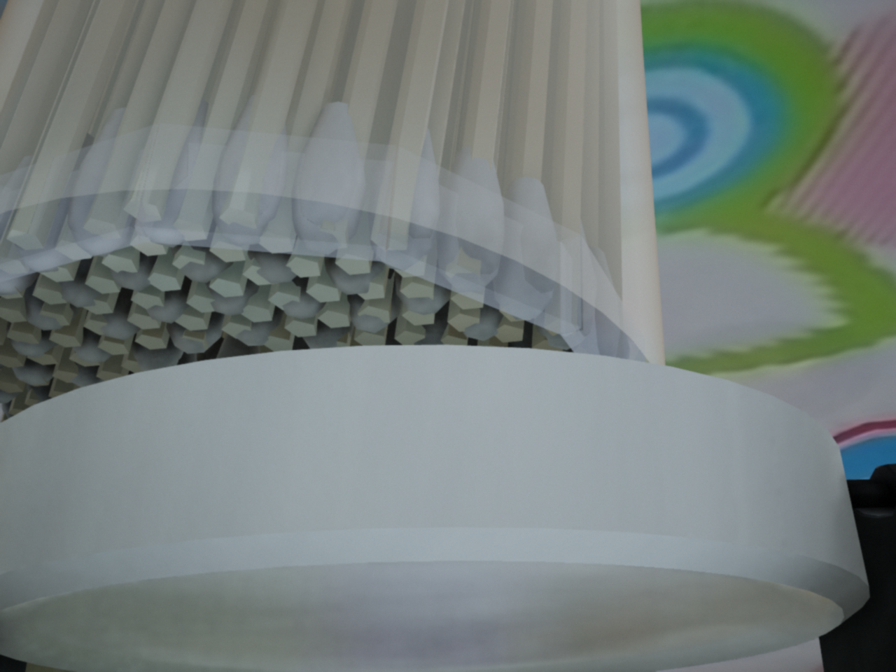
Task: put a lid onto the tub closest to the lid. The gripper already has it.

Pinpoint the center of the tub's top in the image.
(292, 433)
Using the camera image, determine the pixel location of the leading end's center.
(413, 506)
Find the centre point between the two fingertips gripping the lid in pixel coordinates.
(418, 535)
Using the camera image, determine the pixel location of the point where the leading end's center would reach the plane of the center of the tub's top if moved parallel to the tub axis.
(419, 426)
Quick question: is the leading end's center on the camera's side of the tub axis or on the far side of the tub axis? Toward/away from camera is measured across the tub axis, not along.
camera's side
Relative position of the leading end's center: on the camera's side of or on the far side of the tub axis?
camera's side
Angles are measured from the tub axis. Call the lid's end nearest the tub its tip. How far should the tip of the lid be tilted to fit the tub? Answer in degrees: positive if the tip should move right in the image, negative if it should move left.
+6°
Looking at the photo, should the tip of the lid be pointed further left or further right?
It should be pointed further right.
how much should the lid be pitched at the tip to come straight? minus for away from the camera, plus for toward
-5°
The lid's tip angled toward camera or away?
toward
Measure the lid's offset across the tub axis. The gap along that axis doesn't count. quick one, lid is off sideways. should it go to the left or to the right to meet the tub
to the left
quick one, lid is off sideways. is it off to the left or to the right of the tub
to the right
